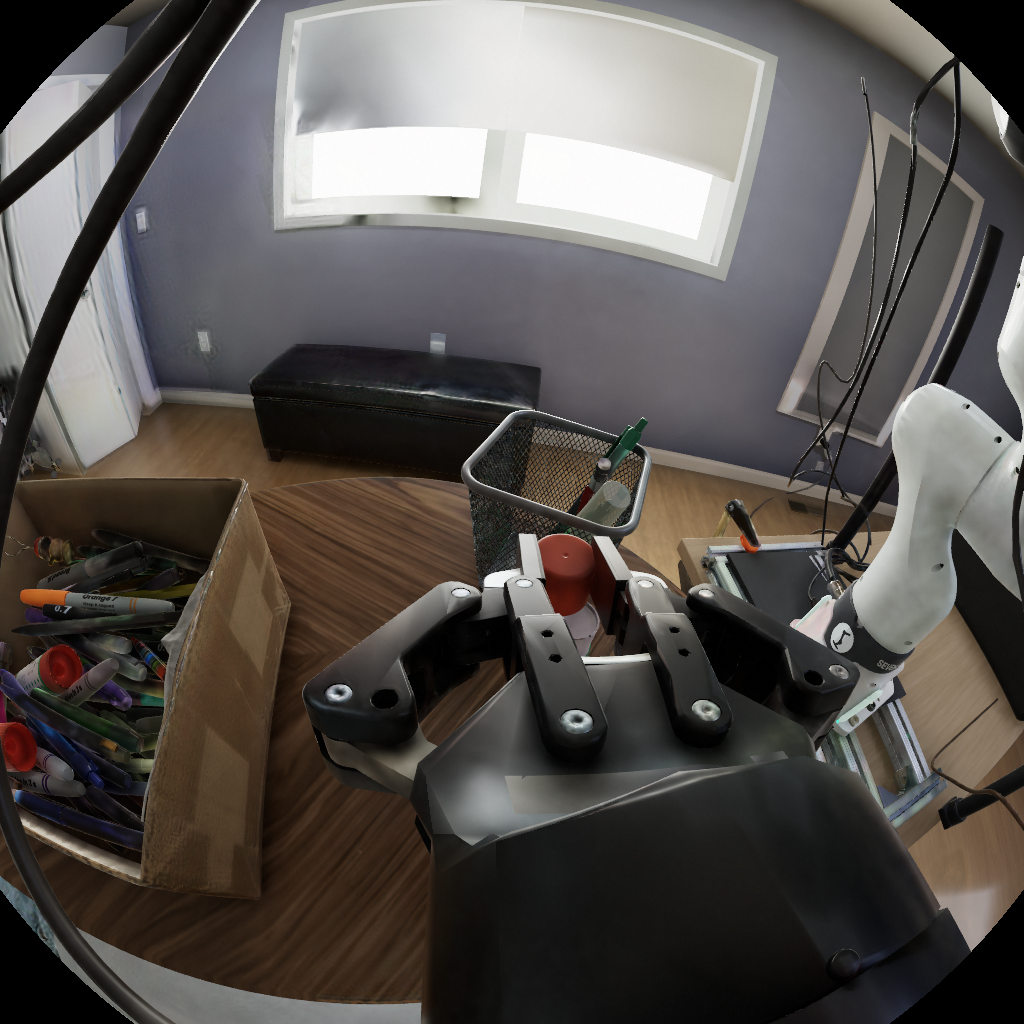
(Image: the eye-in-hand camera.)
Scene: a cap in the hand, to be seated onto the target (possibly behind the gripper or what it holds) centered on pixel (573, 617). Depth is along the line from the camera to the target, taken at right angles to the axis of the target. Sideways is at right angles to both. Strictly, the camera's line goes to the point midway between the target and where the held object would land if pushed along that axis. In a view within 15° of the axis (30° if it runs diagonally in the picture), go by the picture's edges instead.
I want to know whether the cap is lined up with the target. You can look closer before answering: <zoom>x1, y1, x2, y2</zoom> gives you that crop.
<zoom>460, 530, 610, 680</zoom>
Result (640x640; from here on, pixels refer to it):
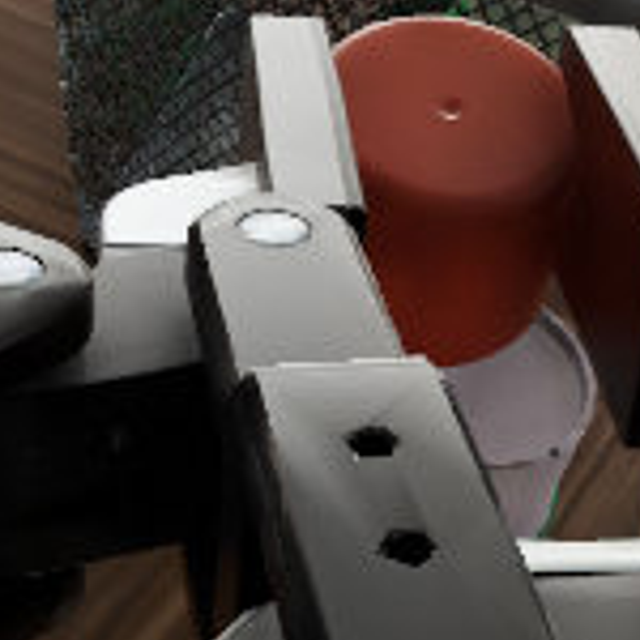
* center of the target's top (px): (485, 373)
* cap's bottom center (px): (414, 262)
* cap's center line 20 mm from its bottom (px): (447, 118)
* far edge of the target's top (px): (515, 290)
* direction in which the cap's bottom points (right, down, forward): [-0.07, 0.77, 0.64]
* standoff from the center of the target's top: 12.2 mm
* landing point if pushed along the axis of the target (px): (389, 335)
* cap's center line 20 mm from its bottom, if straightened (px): (461, 124)

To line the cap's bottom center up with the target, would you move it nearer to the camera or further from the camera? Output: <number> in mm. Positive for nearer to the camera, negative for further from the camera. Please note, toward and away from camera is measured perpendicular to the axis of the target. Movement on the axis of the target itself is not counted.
0.3

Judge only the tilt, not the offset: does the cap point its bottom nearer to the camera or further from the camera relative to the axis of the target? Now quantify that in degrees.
0°

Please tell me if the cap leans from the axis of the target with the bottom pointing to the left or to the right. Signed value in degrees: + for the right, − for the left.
4
